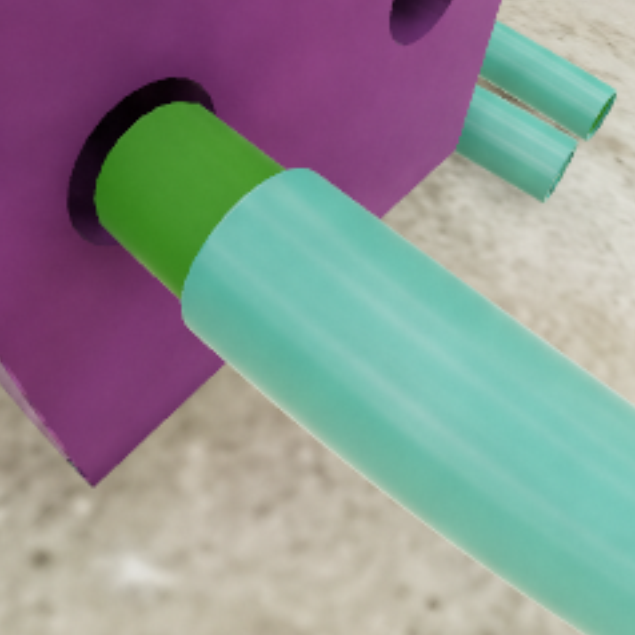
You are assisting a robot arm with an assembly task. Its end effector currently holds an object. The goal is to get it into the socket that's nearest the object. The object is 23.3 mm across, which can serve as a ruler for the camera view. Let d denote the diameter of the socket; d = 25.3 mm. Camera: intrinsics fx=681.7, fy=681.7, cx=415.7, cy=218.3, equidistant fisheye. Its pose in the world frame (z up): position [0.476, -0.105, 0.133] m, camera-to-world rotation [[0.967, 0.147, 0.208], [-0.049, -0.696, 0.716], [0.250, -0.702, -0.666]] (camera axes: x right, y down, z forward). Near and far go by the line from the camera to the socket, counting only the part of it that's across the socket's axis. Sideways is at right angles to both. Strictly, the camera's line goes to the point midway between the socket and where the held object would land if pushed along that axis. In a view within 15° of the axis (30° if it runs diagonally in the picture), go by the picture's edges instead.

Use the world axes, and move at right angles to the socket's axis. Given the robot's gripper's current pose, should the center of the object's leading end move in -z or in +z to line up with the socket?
-z
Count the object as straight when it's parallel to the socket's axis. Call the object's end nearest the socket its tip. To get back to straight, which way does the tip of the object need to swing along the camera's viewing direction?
Away from the camera
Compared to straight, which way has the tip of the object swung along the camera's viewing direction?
Toward the camera
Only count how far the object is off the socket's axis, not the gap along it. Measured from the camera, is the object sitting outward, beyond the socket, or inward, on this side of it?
Inward
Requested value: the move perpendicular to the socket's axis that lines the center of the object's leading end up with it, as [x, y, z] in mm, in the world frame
[0.4, 0.5, -1.7]
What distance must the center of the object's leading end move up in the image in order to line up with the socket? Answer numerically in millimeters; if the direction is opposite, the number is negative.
-0.4
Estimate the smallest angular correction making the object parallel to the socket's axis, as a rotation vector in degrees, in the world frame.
[-2, -2, 0]
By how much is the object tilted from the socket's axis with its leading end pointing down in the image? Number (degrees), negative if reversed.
-2
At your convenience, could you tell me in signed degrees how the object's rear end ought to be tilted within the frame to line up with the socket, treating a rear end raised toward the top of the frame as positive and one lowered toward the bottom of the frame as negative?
+2°
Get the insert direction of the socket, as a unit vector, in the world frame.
[-0.80, 0.60, 0.00]
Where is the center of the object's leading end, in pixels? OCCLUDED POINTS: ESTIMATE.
(153, 166)
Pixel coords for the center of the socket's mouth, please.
(145, 165)
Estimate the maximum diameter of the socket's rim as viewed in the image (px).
194
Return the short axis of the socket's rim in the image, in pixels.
114
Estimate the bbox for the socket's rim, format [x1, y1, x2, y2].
[67, 77, 215, 246]
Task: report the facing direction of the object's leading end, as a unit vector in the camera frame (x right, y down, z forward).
[-0.79, -0.57, 0.23]
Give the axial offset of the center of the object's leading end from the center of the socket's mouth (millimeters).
2.5
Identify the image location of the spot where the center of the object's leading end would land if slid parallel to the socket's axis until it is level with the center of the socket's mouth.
(141, 157)
